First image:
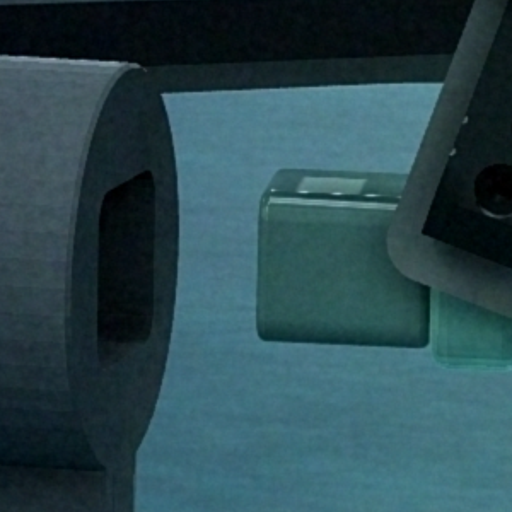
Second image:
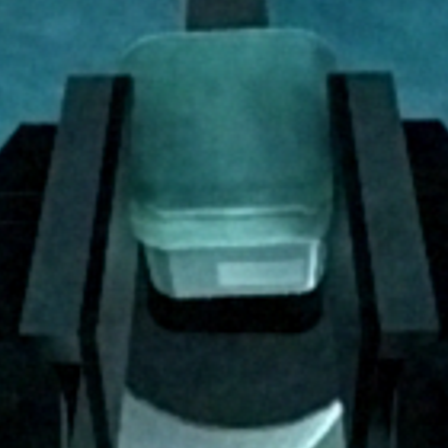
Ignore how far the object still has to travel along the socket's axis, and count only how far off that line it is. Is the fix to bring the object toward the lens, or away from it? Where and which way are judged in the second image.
Away from the lens, 3.0 mm.
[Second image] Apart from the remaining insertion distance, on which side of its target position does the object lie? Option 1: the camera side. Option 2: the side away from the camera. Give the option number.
1
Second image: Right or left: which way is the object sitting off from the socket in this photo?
left
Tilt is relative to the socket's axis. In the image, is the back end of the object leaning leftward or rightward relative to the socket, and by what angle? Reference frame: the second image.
Leftward, 8°
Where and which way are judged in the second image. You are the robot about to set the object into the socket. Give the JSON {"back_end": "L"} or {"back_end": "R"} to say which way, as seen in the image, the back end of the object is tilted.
{"back_end": "L"}
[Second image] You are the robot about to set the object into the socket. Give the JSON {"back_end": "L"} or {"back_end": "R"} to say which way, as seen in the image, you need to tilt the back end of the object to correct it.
{"back_end": "R"}
